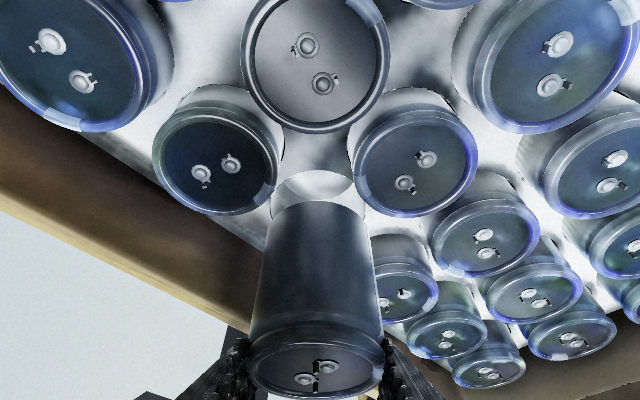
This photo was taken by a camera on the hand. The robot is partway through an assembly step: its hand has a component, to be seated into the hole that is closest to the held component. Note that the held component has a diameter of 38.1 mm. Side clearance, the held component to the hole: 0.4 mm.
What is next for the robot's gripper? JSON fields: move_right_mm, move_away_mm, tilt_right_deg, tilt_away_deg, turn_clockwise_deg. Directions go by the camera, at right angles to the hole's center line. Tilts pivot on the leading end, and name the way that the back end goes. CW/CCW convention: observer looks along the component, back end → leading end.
{"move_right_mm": -0.2, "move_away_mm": -0.4, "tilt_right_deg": 0, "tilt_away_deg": -4, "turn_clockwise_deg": 0}
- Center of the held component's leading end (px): [318, 236]
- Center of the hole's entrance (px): [317, 211]
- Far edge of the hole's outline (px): [317, 245]
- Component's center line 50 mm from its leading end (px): [316, 376]
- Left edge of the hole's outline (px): [270, 210]
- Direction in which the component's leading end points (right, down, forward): [0.01, -0.65, 0.76]
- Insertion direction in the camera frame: [0.00, -0.60, 0.80]
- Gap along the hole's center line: 14.9 mm
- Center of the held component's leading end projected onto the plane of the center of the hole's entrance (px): [318, 212]
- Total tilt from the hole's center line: 4 deg
